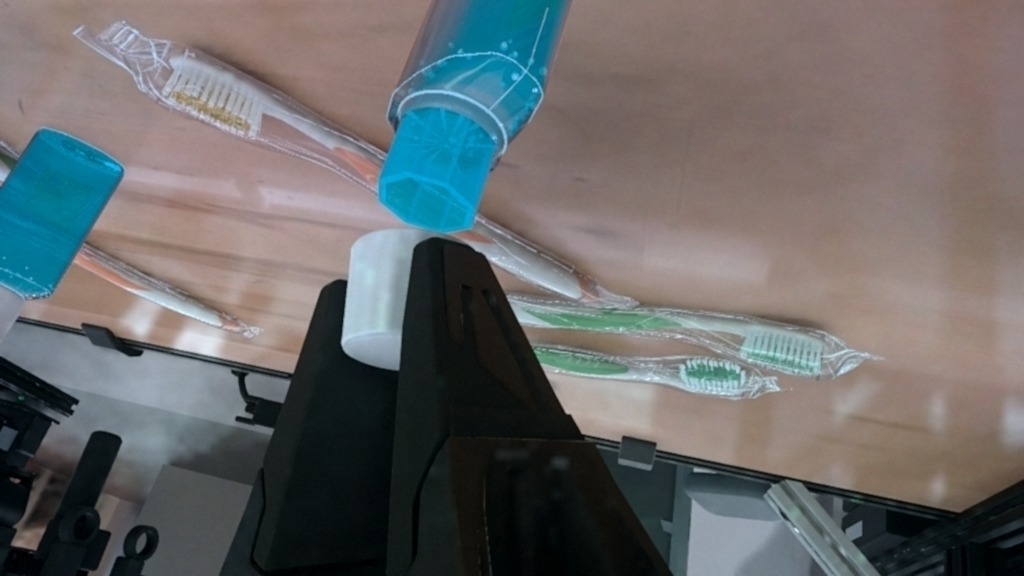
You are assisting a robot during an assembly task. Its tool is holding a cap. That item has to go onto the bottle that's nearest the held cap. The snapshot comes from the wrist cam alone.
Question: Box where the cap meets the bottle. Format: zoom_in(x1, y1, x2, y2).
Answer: zoom_in(310, 110, 500, 300)
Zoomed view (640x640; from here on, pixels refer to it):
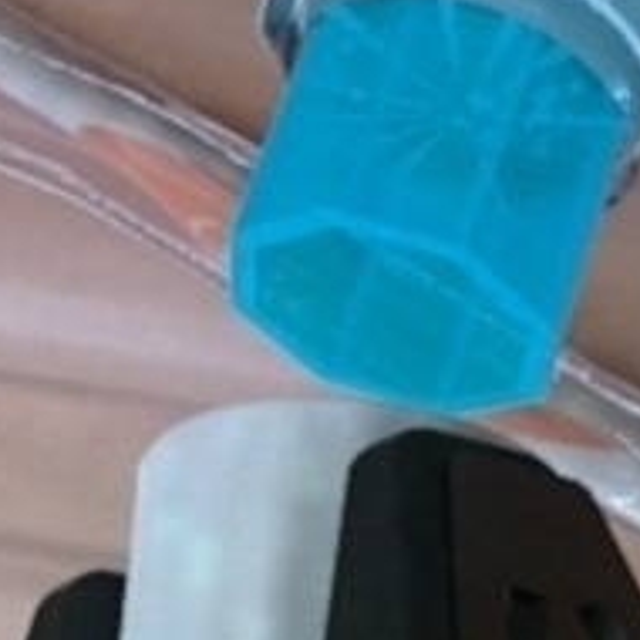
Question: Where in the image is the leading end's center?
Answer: (360, 493)
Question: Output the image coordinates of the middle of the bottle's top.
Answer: (388, 318)
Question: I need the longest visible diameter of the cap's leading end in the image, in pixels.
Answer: 440
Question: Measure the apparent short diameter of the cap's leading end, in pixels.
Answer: 181
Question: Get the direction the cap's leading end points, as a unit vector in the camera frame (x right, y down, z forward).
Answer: [0.04, -0.92, 0.38]
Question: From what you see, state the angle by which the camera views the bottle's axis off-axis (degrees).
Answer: 60
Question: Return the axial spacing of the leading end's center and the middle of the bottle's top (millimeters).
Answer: 5.2
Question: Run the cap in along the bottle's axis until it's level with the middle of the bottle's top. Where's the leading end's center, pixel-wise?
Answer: (389, 412)
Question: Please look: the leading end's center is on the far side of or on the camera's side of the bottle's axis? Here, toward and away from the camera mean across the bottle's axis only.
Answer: far side
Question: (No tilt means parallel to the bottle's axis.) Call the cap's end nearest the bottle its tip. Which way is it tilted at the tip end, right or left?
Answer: left
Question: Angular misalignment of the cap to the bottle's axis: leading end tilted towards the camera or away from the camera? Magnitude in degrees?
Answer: 1° towards
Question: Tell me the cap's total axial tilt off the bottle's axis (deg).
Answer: 12
